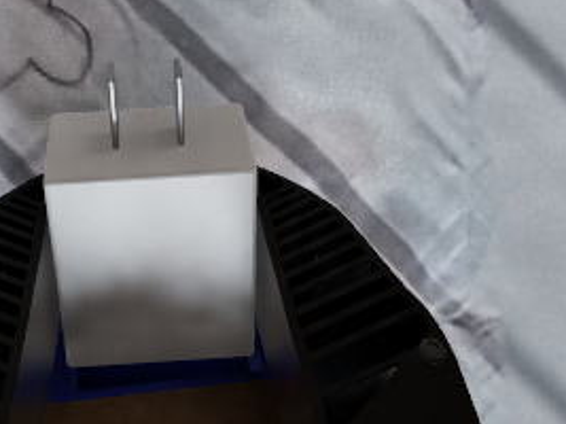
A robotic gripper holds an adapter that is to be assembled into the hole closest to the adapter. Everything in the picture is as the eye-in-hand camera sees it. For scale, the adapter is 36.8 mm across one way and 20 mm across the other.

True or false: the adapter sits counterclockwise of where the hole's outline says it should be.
False.
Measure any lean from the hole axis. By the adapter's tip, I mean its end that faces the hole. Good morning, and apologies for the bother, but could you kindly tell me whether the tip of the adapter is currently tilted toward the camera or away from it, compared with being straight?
Away
